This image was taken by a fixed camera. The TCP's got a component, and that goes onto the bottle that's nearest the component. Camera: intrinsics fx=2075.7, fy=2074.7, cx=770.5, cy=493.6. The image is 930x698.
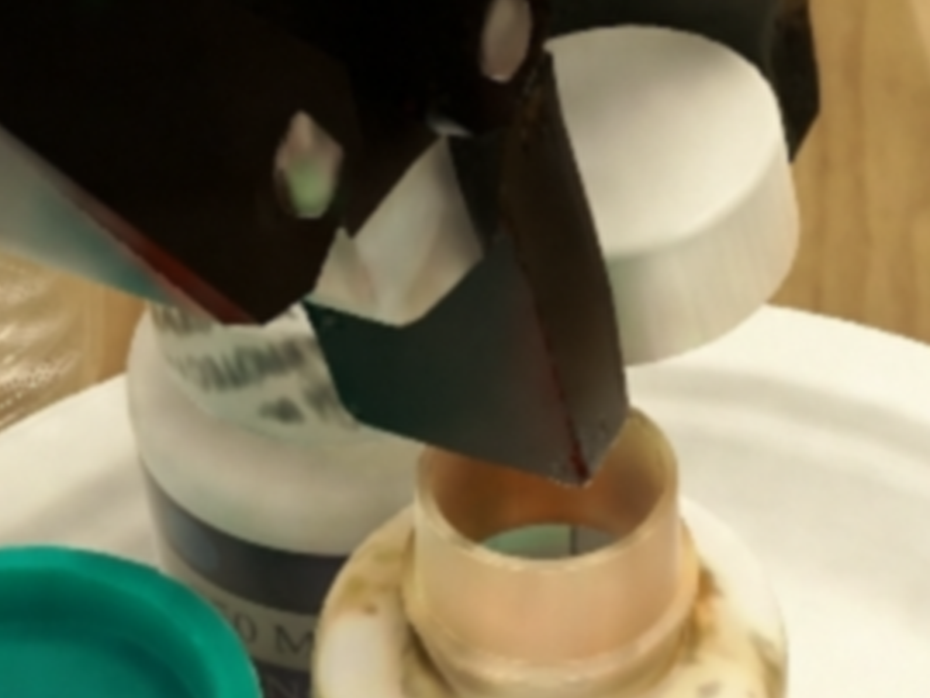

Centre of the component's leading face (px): (626, 245)
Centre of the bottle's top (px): (547, 471)
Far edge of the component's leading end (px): (622, 133)
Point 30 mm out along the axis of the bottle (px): (540, 172)
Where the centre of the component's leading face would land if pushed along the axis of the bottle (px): (624, 409)
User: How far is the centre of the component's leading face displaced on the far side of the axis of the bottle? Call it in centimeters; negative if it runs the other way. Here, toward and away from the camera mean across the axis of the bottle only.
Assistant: 0.7
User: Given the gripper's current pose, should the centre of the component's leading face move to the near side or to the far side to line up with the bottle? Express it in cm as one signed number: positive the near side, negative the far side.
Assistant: 0.7
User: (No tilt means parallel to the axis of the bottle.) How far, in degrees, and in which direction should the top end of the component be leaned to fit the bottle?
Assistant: 10° to the right
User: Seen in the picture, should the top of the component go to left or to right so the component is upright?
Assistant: right
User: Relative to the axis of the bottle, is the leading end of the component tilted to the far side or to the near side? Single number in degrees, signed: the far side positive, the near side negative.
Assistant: 4
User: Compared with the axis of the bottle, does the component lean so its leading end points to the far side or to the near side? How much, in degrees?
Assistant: Far side, 4°
